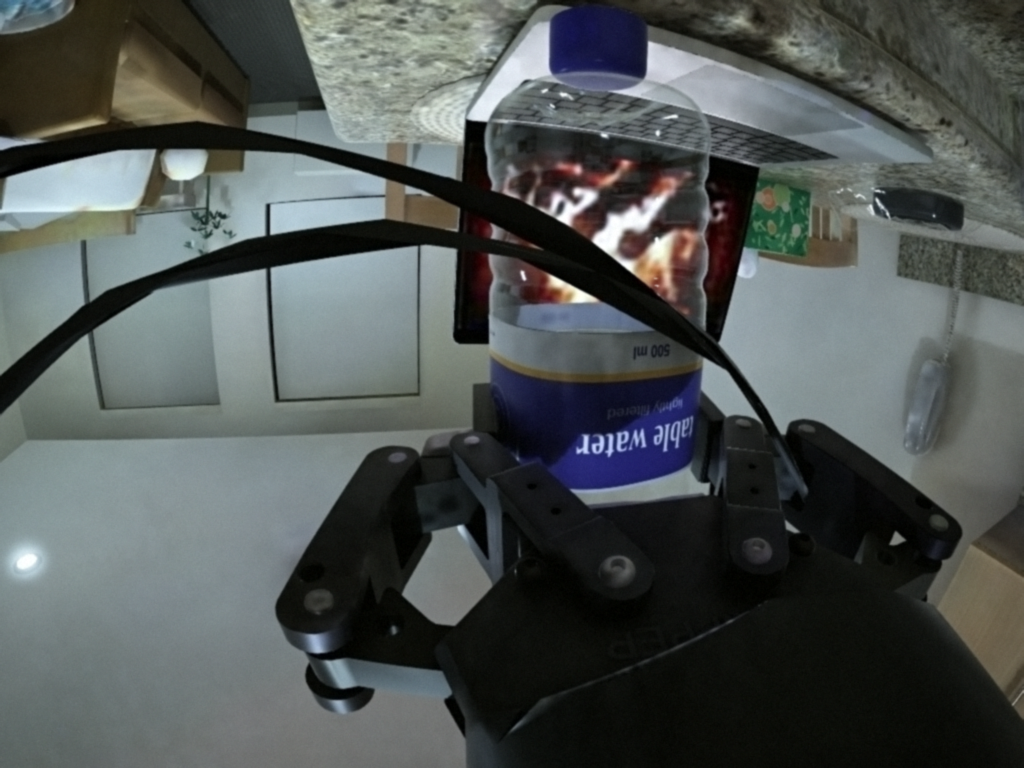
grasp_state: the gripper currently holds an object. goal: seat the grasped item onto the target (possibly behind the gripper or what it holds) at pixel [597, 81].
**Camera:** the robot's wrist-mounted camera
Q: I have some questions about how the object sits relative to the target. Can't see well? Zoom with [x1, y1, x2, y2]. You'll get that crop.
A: [400, 0, 850, 450]
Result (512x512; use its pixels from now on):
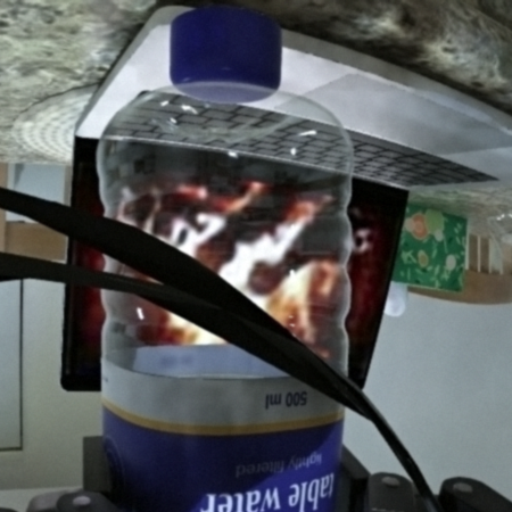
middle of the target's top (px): (224, 92)
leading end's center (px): (221, 110)
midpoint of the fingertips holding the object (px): (205, 453)
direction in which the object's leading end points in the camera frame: [-0.01, -0.96, -0.28]
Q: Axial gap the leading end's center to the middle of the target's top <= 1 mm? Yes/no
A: no
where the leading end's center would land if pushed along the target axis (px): (221, 82)
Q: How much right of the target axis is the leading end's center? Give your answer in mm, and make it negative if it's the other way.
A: -1
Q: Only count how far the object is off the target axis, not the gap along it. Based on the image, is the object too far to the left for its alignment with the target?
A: Yes
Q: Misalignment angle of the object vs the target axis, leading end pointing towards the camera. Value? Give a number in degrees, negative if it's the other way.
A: -1
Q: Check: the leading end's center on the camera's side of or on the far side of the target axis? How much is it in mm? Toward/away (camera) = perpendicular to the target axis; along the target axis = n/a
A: camera's side, 9 mm
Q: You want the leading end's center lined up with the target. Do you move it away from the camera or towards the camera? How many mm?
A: away, 9 mm
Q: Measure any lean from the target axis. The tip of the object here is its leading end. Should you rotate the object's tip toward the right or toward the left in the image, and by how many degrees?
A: Toward the right, 3°
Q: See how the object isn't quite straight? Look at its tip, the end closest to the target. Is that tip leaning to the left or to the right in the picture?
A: Left
